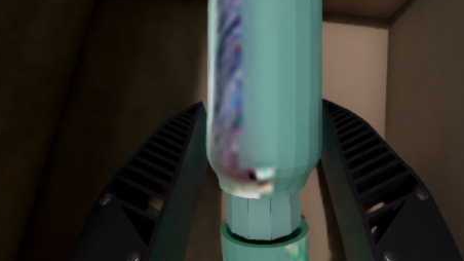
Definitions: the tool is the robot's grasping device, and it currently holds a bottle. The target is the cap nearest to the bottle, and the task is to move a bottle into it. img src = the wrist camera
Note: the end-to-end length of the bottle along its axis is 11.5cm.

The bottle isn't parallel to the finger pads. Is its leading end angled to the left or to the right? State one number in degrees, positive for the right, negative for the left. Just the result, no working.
0

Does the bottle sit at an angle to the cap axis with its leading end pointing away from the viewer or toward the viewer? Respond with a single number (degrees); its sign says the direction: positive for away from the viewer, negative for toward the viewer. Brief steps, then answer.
If it were straight, the bottle would be seen about 70° from end-on
It's seen about 63° from end-on
Its back end leans 70 - 63 = 7° toward the viewer, so its leading end points away from the viewer
=> +7

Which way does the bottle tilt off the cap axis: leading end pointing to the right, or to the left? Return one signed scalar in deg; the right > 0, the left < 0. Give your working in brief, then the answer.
Leading end at (263, 217)
50 mm back along its center line: (261, 109)
If it were straight, that would be at (262, 109)
The difference has a component of 1.2 px to the left
At about 2.05 px/mm, that's 1.2 / 2.05 = 0.6 mm
Its back end leans asin(0.6 / 50) = 1° that way, so its leading end points to the right
=> +1
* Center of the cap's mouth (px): (264, 224)
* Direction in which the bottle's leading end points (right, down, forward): [0.02, 1.00, -0.05]
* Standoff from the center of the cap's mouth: 3.1 mm
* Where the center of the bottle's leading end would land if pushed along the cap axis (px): (263, 224)
